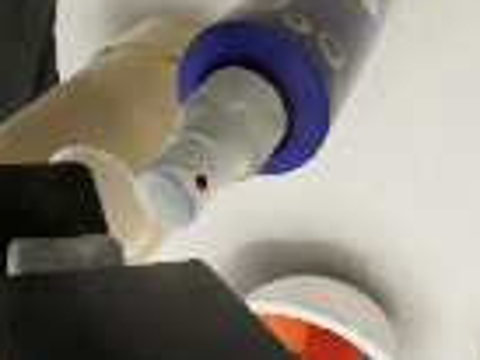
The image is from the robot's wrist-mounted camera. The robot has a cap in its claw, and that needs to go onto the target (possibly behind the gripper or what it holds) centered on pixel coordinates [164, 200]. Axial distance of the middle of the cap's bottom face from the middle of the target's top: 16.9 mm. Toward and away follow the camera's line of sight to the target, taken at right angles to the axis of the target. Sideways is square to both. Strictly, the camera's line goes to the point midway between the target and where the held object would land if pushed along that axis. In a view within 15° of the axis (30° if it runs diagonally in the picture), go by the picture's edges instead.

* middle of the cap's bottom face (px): (99, 200)
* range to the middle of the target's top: 15.2 cm
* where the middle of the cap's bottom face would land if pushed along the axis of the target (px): (139, 161)

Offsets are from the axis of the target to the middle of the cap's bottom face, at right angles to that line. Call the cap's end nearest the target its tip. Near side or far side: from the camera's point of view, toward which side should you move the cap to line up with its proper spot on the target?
Far side

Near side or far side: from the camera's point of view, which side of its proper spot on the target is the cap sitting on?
Near side

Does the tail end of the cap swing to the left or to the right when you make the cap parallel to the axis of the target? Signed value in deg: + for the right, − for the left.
-0.6

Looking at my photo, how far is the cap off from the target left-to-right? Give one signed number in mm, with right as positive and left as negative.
-10.7 mm

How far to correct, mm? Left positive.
-10.7 mm
